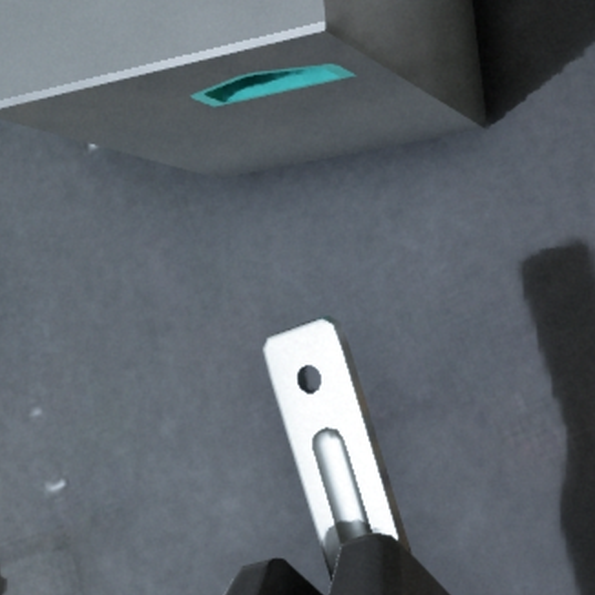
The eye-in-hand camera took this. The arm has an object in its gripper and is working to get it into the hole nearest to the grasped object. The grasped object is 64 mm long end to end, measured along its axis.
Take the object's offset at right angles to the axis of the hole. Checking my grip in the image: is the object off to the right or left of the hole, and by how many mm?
Right, 0.7 mm
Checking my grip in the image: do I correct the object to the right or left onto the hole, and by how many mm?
Left, 0.7 mm
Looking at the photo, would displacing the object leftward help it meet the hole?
Yes
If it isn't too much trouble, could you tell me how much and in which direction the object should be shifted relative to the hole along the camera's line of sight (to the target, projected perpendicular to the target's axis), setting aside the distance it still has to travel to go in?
1.8 mm away from the camera
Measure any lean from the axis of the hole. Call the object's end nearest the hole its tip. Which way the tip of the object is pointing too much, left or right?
It points too much to the left.
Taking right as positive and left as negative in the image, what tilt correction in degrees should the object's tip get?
11°
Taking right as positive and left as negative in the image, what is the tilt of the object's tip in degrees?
-11°
